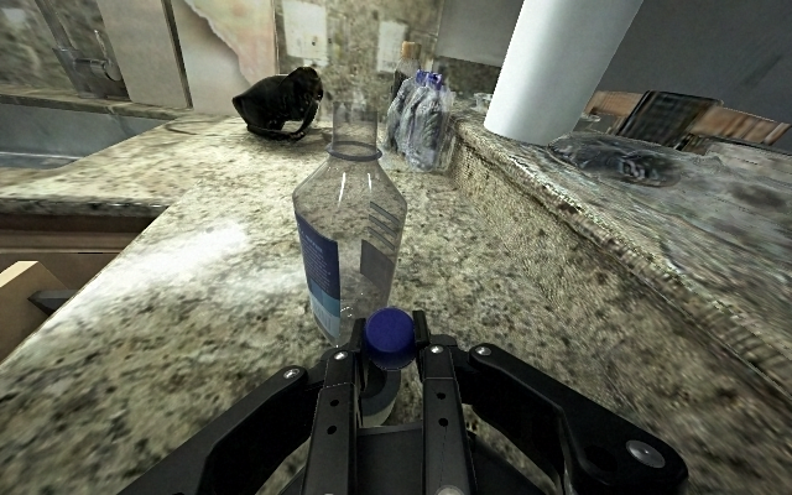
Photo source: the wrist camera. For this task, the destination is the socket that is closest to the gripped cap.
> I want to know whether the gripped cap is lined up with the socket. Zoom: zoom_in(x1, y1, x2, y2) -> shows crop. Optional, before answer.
zoom_in(310, 280, 460, 430)
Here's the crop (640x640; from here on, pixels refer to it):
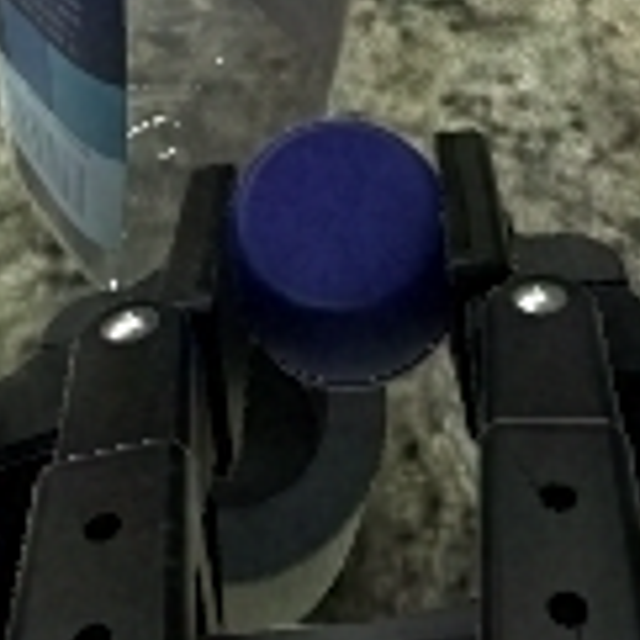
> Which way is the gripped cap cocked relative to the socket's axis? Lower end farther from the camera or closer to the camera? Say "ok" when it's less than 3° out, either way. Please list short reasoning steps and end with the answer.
Lower end at (351,280)
20 mm back along its center line: (345,214)
If it were straight, that would be at (371,199)
The difference has a component of 18.0 px closer to the camera
At about 6.87 px/mm, that's 18.0 / 6.87 = 2.6 mm
Its top leans asin(2.6 / 20) = 7° that way, so its lower end points farther from the camera
Answer: farther
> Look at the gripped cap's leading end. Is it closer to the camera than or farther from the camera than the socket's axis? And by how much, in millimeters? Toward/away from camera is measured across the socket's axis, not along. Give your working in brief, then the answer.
Lower end at (351,280), socket at (229,398)
Gap along the axis ≈ 36.4 mm
Pushed straight in, it lands at (322,397)
Its miss has a component of 18.2 px farther from the camera
Scale that way ≈ 6.39 px/mm
Offset = 18.2 / 6.39 = 2.8 mm
Answer: 2.8 mm farther
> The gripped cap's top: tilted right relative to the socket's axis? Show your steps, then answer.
Lower end at (351,280)
20 mm back along its center line: (345,214)
If it were straight, that would be at (371,199)
The difference has a component of 23.5 px left
At about 7.82 px/mm, that's 23.5 / 7.82 = 3.0 mm
Its top leans asin(3.0 / 20) = 9° that way, so its lower end points right
Answer: no
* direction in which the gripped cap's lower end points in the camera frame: [0.03, 0.71, 0.71]
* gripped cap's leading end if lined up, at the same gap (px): (243,279)
